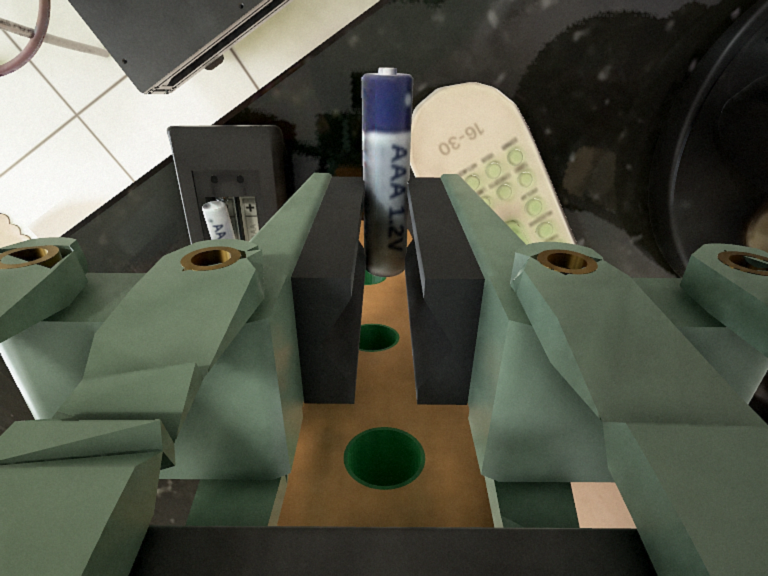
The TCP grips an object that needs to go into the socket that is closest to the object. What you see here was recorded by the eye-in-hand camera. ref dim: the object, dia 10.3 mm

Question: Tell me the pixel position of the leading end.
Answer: (385, 269)
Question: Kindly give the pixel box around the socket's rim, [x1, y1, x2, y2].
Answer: [347, 324, 396, 350]
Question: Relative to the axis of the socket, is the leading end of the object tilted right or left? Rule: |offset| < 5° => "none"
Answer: none
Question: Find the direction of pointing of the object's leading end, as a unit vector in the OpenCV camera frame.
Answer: [-0.01, 0.87, 0.49]
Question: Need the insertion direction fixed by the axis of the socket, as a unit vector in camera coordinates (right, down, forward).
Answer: [-0.01, 0.91, 0.41]
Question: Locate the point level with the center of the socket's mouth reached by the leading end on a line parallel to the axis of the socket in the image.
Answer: (384, 336)
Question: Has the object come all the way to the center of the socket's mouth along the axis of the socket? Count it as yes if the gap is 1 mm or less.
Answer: No
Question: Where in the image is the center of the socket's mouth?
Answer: (372, 336)
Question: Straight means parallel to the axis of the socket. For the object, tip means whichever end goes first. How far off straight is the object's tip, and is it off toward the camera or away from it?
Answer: 5°, away from the camera
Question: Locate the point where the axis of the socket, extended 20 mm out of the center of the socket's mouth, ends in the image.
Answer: (371, 266)
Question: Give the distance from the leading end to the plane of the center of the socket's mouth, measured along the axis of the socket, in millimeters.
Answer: 19.1
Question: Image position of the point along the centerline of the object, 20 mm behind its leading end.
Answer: (386, 190)
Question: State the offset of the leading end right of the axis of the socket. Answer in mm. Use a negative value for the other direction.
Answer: 3.3
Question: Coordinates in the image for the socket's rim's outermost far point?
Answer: (372, 324)
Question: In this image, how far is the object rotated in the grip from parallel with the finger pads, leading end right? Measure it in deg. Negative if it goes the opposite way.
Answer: 0
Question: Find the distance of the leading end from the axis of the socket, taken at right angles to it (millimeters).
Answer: 3.3
